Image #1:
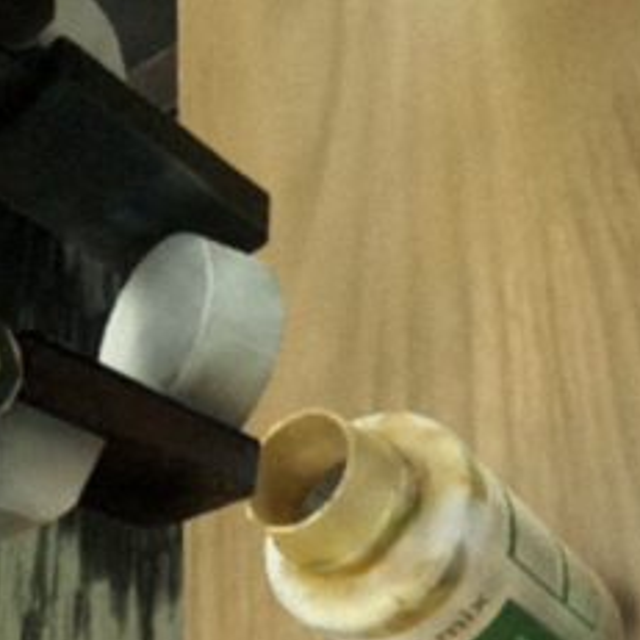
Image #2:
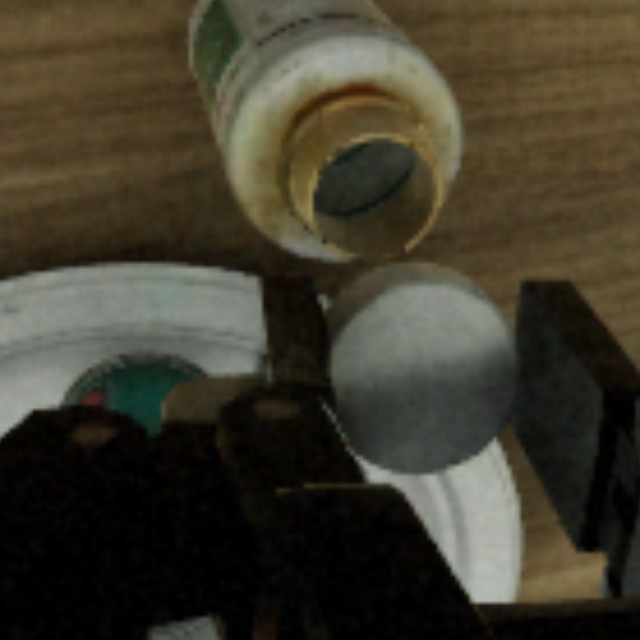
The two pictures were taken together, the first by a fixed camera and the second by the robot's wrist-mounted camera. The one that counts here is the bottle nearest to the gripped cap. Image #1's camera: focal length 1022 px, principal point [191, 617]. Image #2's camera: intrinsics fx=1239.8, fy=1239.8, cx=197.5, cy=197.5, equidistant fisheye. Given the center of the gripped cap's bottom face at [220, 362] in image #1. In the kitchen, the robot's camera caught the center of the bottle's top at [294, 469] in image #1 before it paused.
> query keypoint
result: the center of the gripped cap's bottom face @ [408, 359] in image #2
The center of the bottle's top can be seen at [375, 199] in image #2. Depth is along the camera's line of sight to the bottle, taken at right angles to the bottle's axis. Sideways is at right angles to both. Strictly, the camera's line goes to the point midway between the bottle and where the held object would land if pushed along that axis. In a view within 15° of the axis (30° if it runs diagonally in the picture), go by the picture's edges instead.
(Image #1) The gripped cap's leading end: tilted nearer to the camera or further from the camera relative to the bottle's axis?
nearer
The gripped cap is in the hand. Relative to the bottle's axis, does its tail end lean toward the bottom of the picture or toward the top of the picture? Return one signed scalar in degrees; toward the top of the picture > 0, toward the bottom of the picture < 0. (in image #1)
-13
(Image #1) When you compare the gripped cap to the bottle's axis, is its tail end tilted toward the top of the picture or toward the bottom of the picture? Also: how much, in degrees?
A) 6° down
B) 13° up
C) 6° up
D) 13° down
D
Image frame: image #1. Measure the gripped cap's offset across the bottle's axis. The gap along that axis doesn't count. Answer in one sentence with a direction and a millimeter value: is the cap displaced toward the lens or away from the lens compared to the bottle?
It is displaced 8.9 mm toward the lens.
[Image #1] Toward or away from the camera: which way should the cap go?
Away from the camera
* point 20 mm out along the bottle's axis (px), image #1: [217, 412]
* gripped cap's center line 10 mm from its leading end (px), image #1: [157, 335]
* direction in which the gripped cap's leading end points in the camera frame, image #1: [0.82, 0.21, 0.53]
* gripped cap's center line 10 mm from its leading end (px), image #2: [423, 379]
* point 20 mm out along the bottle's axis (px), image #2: [407, 254]
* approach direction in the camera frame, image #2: [-0.10, -0.39, 0.91]
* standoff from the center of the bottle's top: 31.7 mm
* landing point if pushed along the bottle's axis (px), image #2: [358, 259]
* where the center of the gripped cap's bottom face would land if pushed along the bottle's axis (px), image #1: [348, 463]
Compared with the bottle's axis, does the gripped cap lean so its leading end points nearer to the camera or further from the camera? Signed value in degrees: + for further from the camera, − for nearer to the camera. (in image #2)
15
